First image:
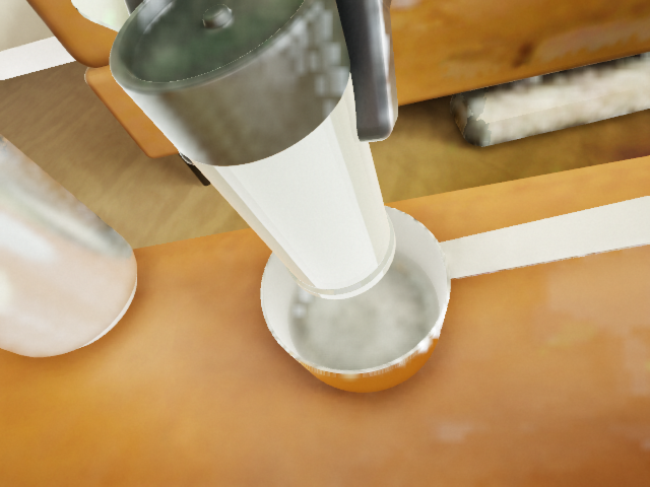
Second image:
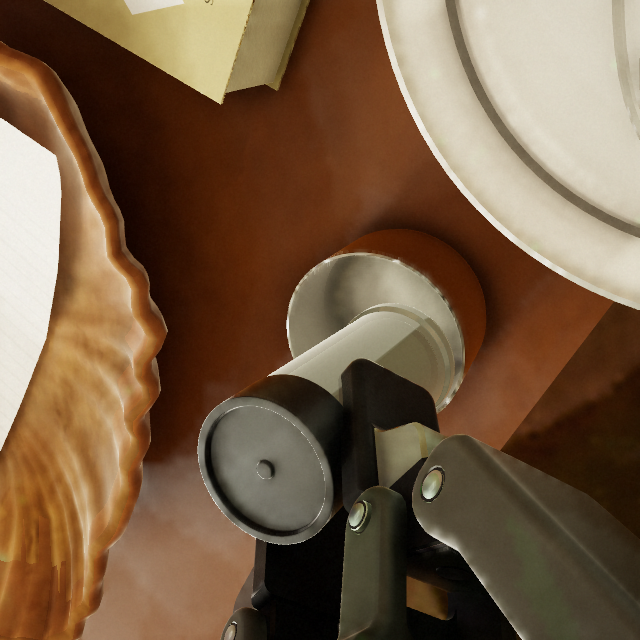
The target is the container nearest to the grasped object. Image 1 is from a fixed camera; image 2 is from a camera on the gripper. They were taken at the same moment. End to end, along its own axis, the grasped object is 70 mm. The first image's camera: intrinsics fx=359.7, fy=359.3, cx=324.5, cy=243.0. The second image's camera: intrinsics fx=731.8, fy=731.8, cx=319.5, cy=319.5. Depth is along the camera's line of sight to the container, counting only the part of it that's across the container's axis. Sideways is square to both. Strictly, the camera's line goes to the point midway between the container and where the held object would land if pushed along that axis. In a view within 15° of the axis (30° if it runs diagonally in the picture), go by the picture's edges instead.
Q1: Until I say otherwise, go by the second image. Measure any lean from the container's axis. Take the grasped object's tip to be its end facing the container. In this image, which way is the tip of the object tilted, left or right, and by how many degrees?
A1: Right, 5.4 degrees

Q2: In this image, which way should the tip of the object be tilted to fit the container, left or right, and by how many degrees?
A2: Left, 5.4 degrees

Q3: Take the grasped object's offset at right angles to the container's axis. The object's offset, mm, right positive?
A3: 8.6 mm

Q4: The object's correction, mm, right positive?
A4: -8.6 mm

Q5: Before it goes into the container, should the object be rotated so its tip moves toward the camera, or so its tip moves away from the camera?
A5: It should be rotated so its tip moves toward the camera.

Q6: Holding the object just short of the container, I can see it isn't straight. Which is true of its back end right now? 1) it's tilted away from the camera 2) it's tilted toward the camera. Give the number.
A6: 2

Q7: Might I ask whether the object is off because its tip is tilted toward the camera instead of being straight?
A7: No
